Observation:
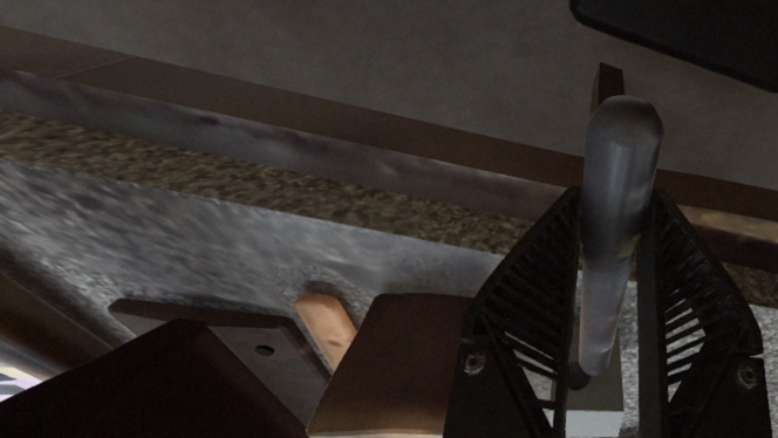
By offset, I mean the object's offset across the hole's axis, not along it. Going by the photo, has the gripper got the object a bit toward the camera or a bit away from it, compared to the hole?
A bit toward the camera, 3.8 mm.
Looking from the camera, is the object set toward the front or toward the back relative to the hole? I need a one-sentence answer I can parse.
It is set toward the front.
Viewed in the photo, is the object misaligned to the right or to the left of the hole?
Right
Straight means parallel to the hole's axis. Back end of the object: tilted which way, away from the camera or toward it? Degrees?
Toward the camera, 8°
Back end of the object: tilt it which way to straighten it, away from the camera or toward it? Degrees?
Away from the camera, 8°
